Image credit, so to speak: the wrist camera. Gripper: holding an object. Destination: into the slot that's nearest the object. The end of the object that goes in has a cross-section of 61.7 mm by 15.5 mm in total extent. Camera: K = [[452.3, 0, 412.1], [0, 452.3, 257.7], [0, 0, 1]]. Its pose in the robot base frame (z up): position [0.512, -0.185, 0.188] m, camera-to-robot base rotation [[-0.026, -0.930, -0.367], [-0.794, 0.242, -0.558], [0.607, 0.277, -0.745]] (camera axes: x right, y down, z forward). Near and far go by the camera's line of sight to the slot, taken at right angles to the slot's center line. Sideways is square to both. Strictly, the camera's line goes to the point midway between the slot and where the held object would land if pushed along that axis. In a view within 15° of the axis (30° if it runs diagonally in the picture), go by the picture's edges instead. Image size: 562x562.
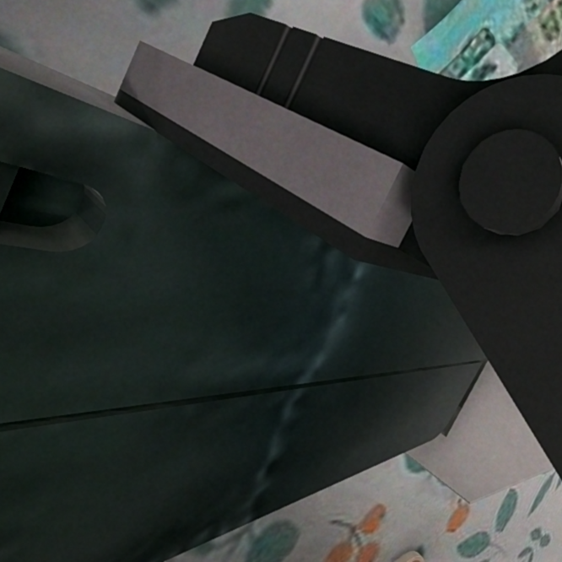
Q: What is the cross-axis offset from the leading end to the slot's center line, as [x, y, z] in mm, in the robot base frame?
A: [-0.3, 0.8, -1.3]

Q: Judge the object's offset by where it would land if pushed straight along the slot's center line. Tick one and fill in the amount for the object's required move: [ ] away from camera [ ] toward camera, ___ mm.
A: Away from camera, 1.4 mm

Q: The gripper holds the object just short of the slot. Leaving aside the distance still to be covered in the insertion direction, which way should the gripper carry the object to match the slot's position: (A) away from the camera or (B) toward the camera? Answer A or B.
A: A

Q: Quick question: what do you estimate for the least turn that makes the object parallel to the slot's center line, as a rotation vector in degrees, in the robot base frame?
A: [5, -5, 5]

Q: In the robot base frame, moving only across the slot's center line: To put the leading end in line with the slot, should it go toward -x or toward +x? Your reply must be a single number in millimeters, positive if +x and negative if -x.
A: -0.3

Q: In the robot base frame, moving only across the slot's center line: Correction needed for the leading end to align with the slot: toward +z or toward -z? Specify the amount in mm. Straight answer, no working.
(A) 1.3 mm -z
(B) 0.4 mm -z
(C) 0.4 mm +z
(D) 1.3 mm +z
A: A

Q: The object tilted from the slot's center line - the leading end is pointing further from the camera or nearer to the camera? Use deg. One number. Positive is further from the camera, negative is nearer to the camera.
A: 0

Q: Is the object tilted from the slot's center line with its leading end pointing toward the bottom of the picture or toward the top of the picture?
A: Down

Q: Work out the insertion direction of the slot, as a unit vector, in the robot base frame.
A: [-0.36, -0.83, -0.43]

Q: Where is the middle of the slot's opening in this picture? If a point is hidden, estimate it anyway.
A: (464, 346)

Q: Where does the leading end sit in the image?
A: (465, 348)

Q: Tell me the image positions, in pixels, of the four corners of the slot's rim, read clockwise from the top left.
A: (482, 253), (531, 279), (446, 437), (404, 406)

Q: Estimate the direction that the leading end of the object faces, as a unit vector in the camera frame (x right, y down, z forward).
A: [0.48, 0.15, 0.87]

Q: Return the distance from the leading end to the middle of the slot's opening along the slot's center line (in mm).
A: 3.6 mm

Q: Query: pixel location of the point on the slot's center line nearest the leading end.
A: (461, 348)

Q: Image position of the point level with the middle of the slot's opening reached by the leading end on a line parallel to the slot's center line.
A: (468, 346)

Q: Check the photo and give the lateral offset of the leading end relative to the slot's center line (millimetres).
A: 1.6 mm

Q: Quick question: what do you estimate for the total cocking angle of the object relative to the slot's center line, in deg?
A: 9 degrees
